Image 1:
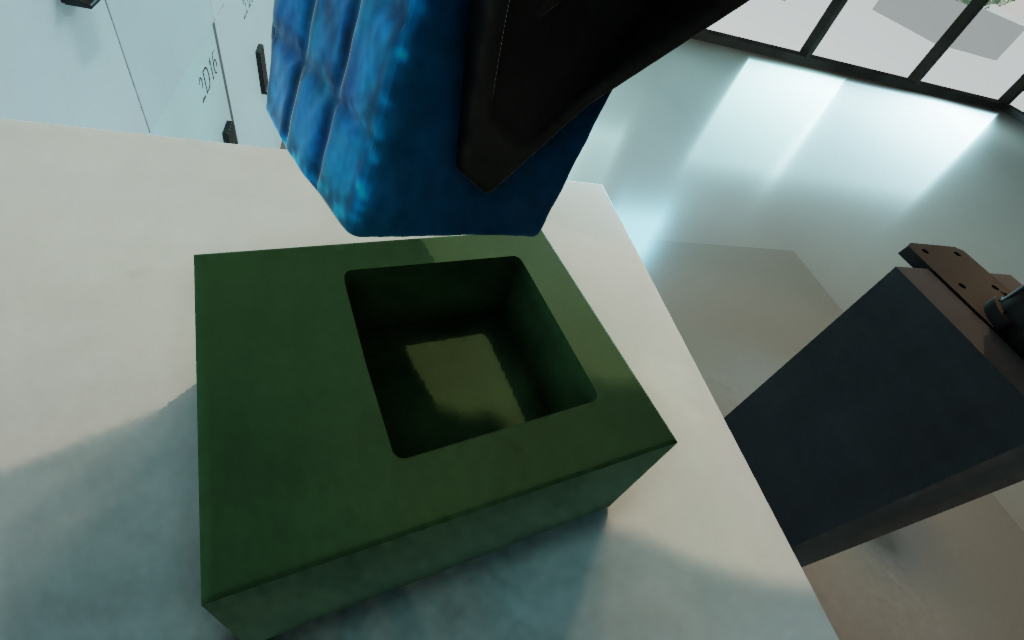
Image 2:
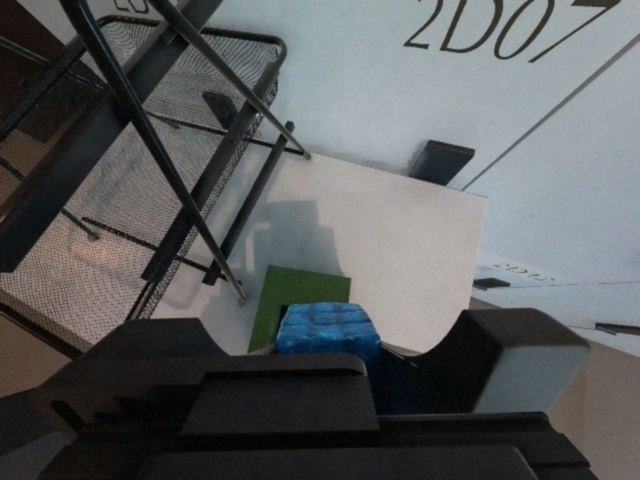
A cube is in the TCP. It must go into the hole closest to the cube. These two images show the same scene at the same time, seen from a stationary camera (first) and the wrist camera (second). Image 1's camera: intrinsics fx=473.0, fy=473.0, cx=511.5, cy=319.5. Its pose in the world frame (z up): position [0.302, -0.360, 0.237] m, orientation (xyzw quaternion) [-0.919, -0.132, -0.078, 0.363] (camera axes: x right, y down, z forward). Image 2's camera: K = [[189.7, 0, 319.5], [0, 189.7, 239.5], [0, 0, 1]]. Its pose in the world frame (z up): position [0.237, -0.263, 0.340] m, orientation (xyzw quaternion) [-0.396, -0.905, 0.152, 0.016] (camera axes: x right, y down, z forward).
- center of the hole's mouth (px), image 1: (468, 335)
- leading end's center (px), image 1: (405, 178)
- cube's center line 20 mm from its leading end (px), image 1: (428, 106)
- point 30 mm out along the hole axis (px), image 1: (488, 265)
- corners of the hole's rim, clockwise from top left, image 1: (341, 271), (518, 254), (604, 403), (391, 461)
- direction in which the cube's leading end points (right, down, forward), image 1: [-0.40, 0.75, 0.52]
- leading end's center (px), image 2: (325, 336)
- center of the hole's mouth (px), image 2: (298, 340)
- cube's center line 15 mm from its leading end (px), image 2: (326, 346)
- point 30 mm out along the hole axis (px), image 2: (291, 347)
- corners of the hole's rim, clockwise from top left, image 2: (274, 302), (334, 313), (325, 382), (260, 367)
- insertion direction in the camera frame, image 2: [0.09, 0.29, 0.95]
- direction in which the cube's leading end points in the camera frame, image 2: [0.00, 0.03, 1.00]
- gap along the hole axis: 37 mm
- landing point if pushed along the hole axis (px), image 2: (327, 329)
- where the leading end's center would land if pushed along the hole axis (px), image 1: (396, 275)
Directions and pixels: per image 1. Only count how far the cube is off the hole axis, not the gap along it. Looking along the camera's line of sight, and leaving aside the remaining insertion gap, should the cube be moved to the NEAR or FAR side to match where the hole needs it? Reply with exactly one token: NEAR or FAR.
NEAR
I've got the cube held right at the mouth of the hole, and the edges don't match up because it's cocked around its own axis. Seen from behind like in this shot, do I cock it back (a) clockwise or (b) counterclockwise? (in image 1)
a
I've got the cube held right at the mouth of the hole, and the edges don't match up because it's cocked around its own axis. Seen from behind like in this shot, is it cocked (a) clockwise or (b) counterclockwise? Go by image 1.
b
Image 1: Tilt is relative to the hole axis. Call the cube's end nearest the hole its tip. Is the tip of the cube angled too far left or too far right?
Too far left
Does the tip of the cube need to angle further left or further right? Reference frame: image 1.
Further right
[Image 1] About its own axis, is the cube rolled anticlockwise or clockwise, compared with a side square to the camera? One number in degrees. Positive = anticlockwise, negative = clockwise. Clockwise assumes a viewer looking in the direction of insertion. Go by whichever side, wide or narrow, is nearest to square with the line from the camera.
33
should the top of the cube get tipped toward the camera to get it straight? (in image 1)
yes
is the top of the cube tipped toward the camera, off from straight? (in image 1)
no
